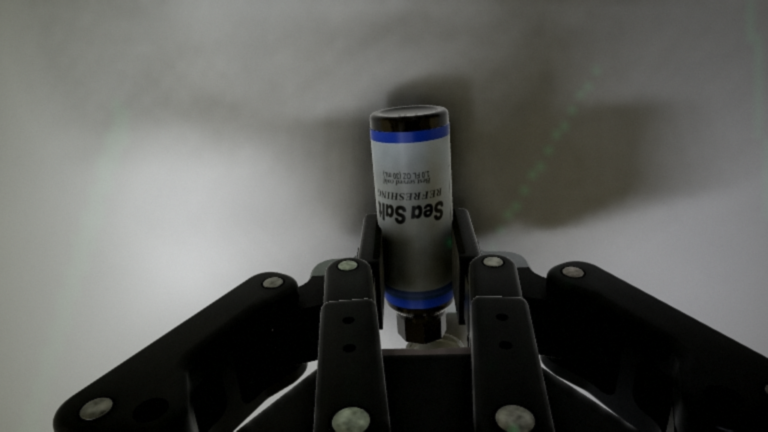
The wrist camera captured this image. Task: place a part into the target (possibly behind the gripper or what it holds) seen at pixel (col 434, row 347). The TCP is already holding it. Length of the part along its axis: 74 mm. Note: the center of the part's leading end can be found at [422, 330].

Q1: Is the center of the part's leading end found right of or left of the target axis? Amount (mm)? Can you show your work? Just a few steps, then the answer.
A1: Leading end at [422, 330], target at [434, 347]
Gap along the axis ≈ 8.2 mm
Pushed straight in, it lands at [423, 351]
Its miss has a component of 11.6 px left
Scale that way ≈ 2.89 px/mm
Offset = 11.6 / 2.89 = 4.0 mm
=> left, 4.0 mm

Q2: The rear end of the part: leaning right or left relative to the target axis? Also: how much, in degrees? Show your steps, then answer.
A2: Leading end at [422, 330]
50 mm back along its center line: [413, 190]
If it were straight, that would be at [414, 189]
The difference has a component of 0.9 px left
At about 3.24 px/mm, that's 0.9 / 3.24 = 0.3 mm
Its rear end leans asin(0.3 / 50) = 0° that way
=> 0°

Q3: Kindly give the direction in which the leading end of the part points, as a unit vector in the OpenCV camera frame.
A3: [0.08, 0.94, 0.33]

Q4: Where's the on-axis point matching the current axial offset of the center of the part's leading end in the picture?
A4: [433, 327]
